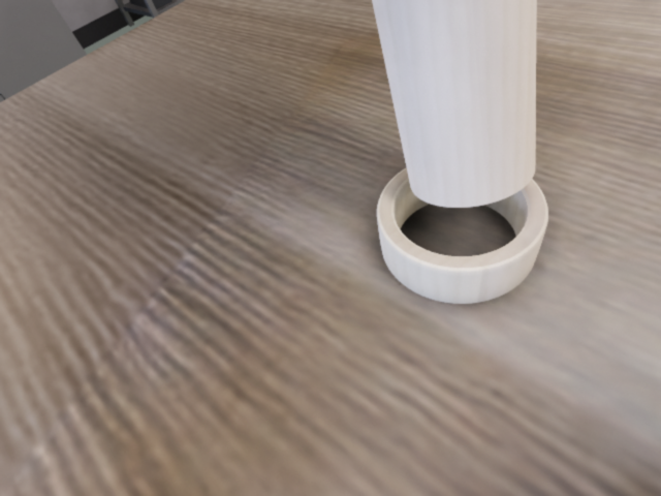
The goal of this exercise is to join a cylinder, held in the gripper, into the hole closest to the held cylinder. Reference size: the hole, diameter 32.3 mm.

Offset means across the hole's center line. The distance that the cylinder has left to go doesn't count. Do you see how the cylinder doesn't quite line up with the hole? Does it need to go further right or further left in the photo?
It needs to go further left.

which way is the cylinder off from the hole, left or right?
right

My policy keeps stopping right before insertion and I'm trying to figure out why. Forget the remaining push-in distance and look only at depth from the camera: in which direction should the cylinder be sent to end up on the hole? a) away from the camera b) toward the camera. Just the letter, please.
b

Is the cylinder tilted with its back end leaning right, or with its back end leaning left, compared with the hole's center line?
left

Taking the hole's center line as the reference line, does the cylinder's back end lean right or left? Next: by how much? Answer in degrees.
9 deg left

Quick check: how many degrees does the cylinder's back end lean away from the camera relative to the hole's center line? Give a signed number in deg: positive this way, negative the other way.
11

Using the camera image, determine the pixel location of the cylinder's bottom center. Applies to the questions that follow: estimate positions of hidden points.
[469, 173]

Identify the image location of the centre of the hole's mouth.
[457, 204]

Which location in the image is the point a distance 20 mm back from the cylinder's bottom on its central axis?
[461, 96]

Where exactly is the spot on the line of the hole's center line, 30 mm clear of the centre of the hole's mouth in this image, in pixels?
[465, 99]

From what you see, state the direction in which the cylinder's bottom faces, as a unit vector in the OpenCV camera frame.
[0.29, 0.76, 0.58]

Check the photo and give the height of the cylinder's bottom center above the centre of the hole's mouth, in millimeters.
5.3

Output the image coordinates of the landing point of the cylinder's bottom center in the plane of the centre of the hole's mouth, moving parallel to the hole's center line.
[467, 188]
